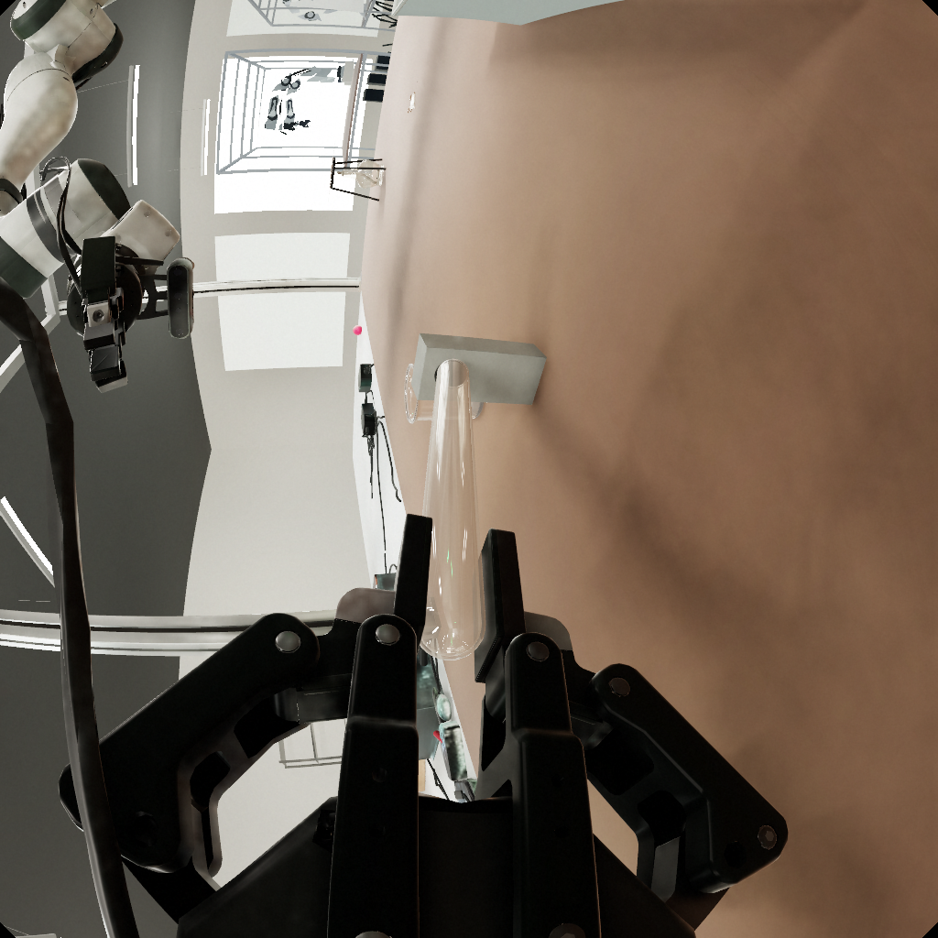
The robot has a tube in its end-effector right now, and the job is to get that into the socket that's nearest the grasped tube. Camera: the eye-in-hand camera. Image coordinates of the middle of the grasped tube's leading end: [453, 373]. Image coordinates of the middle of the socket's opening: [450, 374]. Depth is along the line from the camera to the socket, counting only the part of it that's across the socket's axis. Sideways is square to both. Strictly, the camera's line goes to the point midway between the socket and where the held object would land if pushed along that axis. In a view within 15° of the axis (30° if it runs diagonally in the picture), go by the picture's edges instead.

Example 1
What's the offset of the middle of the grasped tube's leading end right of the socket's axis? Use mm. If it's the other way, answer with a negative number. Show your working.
Leading end at [453, 373], socket at [450, 374]
Gap along the axis ≈ 2.7 mm
Pushed straight in, it lands at [451, 371]
Its miss has a component of 2.4 px right
Scale that way ≈ 1.75 px/mm
Offset = 2.4 / 1.75 = 1.4 mm
Answer: +1.4
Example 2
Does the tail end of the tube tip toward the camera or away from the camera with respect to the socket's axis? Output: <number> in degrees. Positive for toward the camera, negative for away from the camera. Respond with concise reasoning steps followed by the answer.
Leading end at [453, 373]
50 mm back along its center line: [452, 411]
If it were straight, that would be at [479, 420]
The difference has a component of 19.1 px toward the camera
At about 1.71 px/mm, that's 19.1 / 1.71 = 11.2 mm
Its tail end leans asin(11.2 / 50) = 13° that way, so its leading end points away from the camera
Answer: +13
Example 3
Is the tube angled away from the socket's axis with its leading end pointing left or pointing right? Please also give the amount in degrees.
right, 10°
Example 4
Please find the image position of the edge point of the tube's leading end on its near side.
[446, 360]
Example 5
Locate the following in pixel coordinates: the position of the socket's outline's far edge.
[457, 386]
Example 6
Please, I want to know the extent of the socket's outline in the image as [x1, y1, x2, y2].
[434, 359, 467, 389]
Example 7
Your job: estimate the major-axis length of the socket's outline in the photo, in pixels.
34 px
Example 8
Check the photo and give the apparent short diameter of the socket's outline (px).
28 px
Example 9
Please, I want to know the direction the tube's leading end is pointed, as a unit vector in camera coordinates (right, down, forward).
[-0.02, -0.54, 0.84]
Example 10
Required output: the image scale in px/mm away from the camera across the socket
1.5
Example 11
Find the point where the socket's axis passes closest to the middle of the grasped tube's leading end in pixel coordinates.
[452, 376]
